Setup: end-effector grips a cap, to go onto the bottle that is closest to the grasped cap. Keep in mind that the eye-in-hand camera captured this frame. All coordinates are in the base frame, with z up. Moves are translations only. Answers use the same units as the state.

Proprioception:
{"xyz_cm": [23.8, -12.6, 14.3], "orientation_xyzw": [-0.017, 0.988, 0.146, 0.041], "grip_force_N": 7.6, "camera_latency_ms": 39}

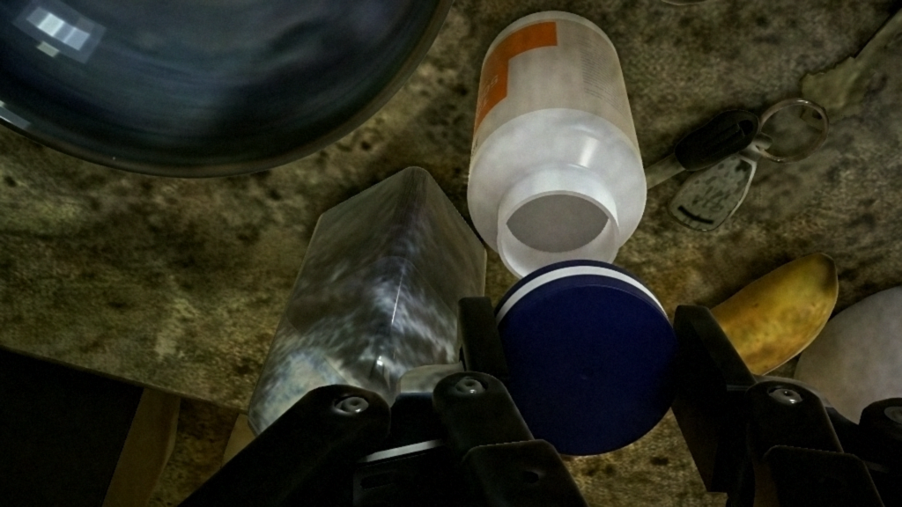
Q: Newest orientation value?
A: [-0.017, 0.988, 0.146, 0.041]
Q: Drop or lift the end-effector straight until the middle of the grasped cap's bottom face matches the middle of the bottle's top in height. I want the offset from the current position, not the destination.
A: [0.0, 0.0, -4.0]
